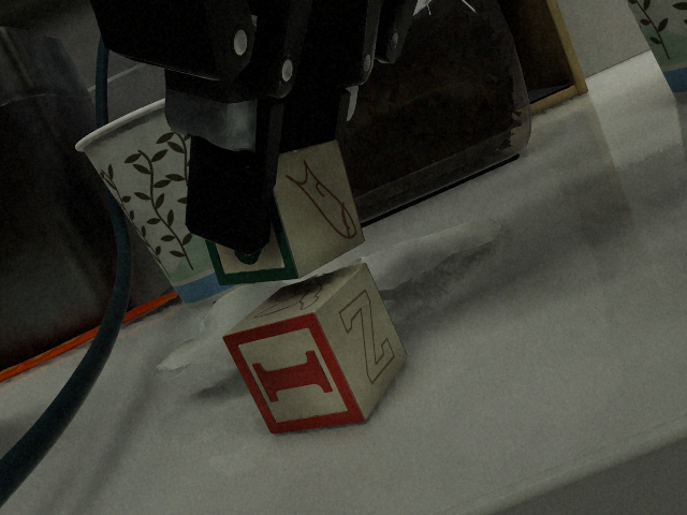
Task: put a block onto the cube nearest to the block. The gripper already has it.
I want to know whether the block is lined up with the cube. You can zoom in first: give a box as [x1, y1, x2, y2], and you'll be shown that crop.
[130, 140, 410, 420]
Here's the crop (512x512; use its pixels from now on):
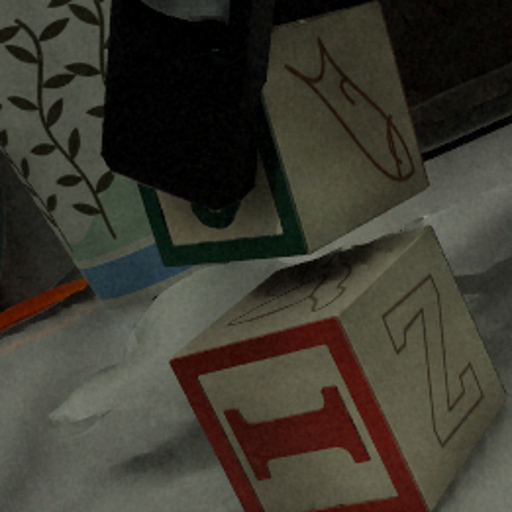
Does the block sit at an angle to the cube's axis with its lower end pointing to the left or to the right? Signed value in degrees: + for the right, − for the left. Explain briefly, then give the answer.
Lower end at (299, 227)
20 mm back along its center line: (261, 100)
If it were straight, that would be at (242, 107)
The difference has a component of 20.2 px to the right
At about 6.75 px/mm, that's 20.2 / 6.75 = 3.0 mm
Its rear end leans asin(3.0 / 20) = 9° that way, so its lower end points to the left
Final answer: -9
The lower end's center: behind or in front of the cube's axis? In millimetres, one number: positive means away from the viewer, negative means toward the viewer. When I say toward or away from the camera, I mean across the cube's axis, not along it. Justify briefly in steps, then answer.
Lower end at (299, 227), cube at (302, 289)
Gap along the axis ≈ 5.9 mm
Pushed straight on, it lands at (315, 261)
Its miss has a component of 19.2 px away from the viewer
Scale that way ≈ 1.44 px/mm
Offset = 19.2 / 1.44 = 13.3 mm
Final answer: 13.3
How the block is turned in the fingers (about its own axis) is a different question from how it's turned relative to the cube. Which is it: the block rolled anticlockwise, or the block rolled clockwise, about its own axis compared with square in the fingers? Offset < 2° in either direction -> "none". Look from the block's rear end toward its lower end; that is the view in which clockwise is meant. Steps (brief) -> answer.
Across its lower end, its midline runs from (231, 234) to (374, 219)
Square in the fingers, that would run from (221, 240) to (383, 214)
So it's rolled about 10° clockwise
Final answer: Clockwise
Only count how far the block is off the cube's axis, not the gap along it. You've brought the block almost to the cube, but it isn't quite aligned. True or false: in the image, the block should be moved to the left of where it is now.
True
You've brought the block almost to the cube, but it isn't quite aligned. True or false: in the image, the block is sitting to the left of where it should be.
False
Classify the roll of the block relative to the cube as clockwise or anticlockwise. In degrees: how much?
Clockwise, 8°
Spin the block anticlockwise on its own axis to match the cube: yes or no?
Yes
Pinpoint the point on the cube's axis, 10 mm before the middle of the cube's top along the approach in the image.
(272, 226)
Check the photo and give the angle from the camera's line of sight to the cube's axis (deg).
77°
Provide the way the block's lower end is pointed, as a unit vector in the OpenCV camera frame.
[0.26, 0.94, 0.20]
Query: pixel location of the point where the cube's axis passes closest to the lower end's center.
(285, 252)
